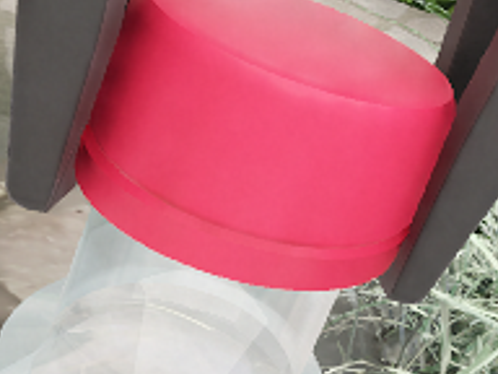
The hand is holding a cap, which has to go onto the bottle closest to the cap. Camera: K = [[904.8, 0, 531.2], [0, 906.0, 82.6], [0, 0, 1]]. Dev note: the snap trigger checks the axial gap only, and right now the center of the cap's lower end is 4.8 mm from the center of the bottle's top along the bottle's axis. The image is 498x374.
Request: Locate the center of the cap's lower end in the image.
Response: (246, 197)
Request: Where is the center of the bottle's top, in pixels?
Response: (224, 240)
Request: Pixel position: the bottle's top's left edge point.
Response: (95, 198)
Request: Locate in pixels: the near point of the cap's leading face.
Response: (214, 276)
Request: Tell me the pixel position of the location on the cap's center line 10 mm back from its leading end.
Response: (281, 108)
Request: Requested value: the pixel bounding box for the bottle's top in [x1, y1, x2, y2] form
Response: [90, 170, 343, 323]
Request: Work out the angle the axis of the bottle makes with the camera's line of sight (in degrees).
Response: 58
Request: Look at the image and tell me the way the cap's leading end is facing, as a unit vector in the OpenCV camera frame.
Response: [-0.40, 0.89, 0.21]
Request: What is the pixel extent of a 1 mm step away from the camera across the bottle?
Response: 5.5
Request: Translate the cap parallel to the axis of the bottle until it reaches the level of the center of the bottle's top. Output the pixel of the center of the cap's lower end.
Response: (230, 237)
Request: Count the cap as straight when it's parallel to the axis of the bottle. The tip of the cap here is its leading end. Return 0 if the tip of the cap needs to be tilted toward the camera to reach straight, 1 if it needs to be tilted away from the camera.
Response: 1
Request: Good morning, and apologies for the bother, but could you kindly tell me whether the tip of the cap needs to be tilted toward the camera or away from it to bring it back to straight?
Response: Away
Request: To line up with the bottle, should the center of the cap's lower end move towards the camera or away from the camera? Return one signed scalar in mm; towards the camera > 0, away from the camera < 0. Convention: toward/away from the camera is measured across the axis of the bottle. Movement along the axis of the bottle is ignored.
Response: 0.9
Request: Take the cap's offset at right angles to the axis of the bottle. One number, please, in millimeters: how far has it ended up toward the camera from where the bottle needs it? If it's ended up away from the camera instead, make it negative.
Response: -0.9 mm
